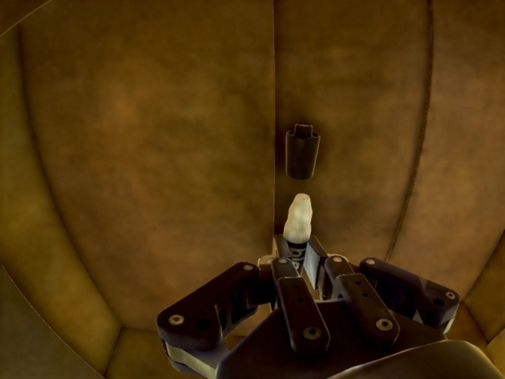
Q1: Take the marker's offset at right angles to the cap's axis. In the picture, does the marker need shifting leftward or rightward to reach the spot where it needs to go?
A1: It needs shifting leftward.

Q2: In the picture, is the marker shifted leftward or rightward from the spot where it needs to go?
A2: It's shifted rightward.

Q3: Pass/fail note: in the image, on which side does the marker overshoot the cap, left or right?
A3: Right
